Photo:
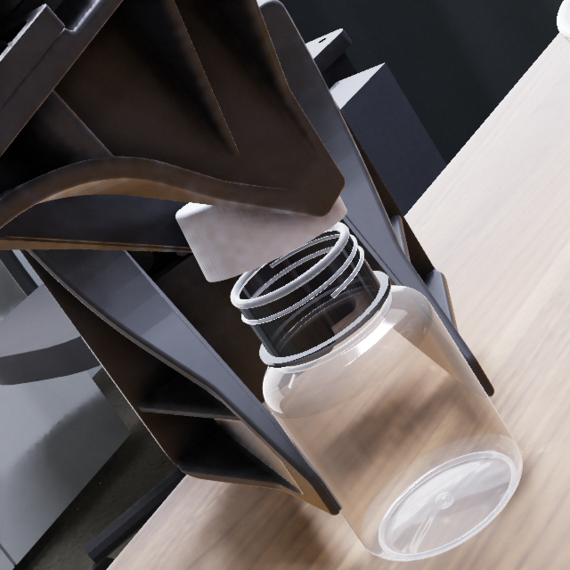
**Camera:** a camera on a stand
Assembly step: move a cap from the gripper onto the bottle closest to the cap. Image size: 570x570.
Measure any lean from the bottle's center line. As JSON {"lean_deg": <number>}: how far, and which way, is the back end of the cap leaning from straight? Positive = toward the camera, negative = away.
{"lean_deg": -8}

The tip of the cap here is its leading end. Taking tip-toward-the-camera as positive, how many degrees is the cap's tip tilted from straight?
8 degrees

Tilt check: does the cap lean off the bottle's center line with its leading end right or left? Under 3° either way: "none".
left

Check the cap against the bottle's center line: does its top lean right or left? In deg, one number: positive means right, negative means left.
+6

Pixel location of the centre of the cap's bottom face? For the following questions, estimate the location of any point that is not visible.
(277, 247)

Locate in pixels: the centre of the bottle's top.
(286, 260)

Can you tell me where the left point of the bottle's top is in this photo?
(228, 298)

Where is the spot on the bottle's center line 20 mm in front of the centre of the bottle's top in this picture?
(242, 192)

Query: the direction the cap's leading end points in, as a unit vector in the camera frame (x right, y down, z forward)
[0.44, 0.88, 0.17]

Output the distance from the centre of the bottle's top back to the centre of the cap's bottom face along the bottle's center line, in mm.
3.8 mm

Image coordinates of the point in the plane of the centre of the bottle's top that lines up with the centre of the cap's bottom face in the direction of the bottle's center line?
(285, 260)

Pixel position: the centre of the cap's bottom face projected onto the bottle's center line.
(278, 247)

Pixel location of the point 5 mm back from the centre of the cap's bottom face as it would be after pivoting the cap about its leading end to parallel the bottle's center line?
(266, 230)
